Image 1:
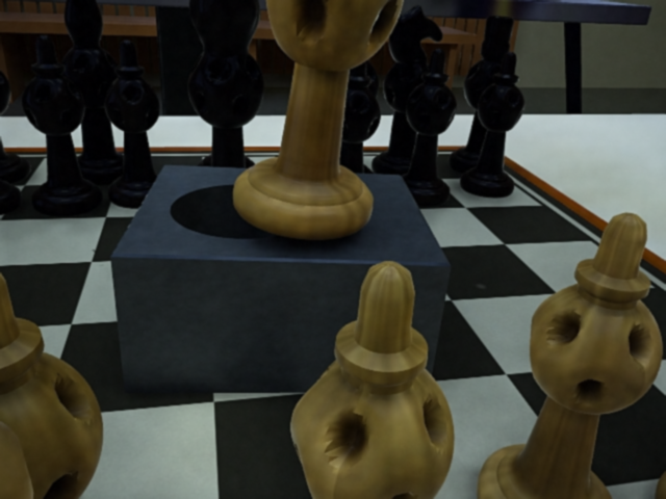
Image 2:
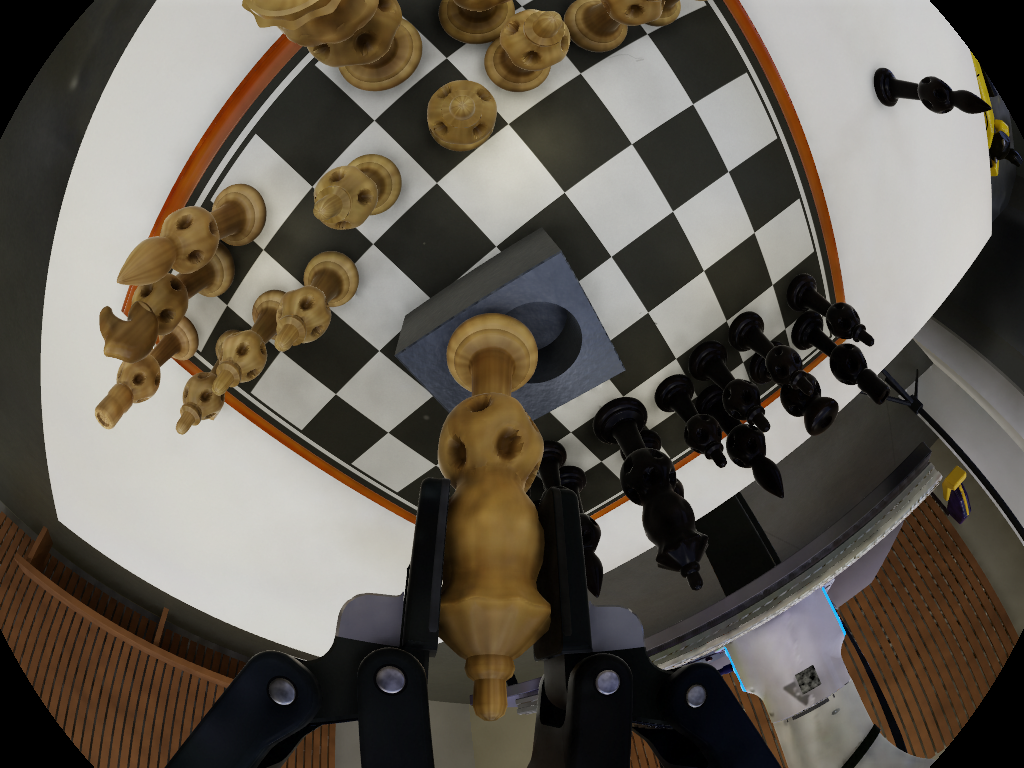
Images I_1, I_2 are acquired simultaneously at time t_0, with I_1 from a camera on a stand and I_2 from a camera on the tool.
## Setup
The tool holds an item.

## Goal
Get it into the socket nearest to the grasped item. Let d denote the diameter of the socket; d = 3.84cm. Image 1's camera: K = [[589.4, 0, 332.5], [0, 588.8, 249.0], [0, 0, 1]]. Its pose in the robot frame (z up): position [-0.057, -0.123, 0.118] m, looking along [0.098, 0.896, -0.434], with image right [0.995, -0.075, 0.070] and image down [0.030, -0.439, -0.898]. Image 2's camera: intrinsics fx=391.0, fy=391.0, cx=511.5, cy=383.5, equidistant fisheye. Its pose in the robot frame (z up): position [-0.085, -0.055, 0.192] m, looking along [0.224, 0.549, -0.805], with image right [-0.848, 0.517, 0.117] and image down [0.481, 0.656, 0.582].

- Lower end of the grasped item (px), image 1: (302, 208)
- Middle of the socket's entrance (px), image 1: (243, 208)
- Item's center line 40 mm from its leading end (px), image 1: (321, 46)
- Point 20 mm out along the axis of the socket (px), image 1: (243, 136)
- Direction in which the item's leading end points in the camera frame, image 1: [-0.13, 0.87, 0.47]
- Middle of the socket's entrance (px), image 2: (536, 345)
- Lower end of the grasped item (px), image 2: (492, 352)
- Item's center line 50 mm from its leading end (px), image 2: (492, 441)
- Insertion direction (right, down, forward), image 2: [-0.12, -0.58, 0.81]
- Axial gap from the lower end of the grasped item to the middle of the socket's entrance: 4.7 mm
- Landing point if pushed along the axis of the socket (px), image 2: (491, 346)
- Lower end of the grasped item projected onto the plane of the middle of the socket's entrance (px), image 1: (301, 225)
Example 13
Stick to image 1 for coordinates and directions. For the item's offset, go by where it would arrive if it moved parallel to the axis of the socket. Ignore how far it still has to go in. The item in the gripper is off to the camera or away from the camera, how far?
To the camera, 10.2 mm.
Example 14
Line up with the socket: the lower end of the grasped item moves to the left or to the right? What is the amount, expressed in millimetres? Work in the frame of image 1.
Left, 15.2 mm
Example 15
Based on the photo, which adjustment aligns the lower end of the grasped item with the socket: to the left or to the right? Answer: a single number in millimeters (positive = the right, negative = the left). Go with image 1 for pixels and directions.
-15.2
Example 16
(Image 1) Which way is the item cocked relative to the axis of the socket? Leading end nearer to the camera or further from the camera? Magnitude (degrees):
Further, 3°
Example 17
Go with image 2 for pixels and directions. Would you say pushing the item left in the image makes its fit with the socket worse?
Yes
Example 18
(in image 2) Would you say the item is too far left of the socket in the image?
Yes
